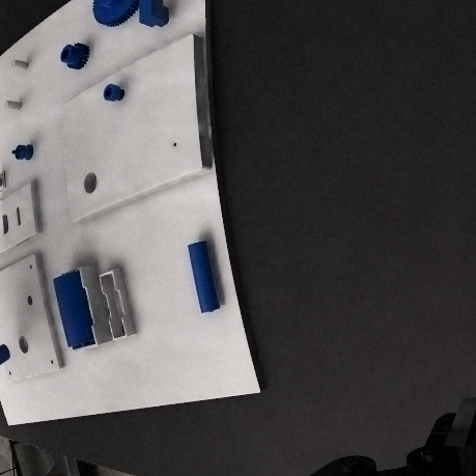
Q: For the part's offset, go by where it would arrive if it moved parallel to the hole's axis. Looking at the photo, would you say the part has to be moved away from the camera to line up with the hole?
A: No
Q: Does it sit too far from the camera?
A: Yes.
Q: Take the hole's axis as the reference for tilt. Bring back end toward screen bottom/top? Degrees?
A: Toward screen top, 9.3°
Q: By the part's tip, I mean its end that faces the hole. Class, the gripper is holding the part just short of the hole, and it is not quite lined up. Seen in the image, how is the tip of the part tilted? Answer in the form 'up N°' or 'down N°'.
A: up 9.3°
